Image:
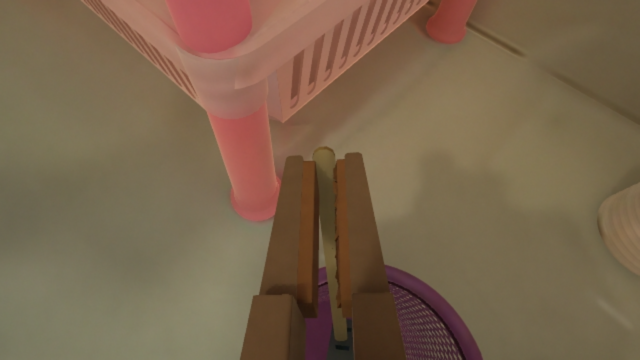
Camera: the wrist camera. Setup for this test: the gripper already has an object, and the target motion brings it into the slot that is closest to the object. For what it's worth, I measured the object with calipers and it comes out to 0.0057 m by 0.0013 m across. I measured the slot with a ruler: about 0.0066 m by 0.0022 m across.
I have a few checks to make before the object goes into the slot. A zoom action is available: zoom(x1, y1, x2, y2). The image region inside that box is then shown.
zoom(280, 260, 380, 360)
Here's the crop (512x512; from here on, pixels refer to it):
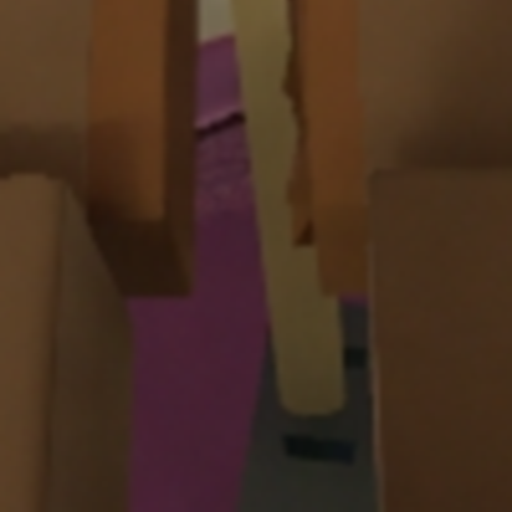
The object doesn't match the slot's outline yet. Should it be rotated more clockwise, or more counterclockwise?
It should be rotated more clockwise.
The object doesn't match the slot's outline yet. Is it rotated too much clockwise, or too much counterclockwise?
It's rotated too much counterclockwise.
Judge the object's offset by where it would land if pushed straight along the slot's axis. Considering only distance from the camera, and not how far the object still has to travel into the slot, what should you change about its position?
Move it closer to the camera
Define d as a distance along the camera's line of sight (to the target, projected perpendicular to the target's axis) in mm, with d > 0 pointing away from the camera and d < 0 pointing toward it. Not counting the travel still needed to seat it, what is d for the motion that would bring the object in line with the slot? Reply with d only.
-2.9
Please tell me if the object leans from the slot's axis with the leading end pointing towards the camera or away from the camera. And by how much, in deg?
Away, 14.1°
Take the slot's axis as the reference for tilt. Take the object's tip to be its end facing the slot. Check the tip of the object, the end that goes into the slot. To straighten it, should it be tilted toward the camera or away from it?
Toward the camera
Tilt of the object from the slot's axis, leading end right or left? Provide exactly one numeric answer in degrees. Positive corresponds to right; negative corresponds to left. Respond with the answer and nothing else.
-0.2
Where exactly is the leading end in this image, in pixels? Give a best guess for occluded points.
(313, 407)
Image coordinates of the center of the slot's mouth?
(317, 449)
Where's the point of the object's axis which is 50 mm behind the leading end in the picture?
(284, 96)
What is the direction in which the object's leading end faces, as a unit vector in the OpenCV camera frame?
[0.08, 0.76, 0.65]
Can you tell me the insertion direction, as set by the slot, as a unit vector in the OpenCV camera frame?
[0.10, 0.89, 0.45]
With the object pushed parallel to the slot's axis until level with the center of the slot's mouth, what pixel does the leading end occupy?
(315, 419)
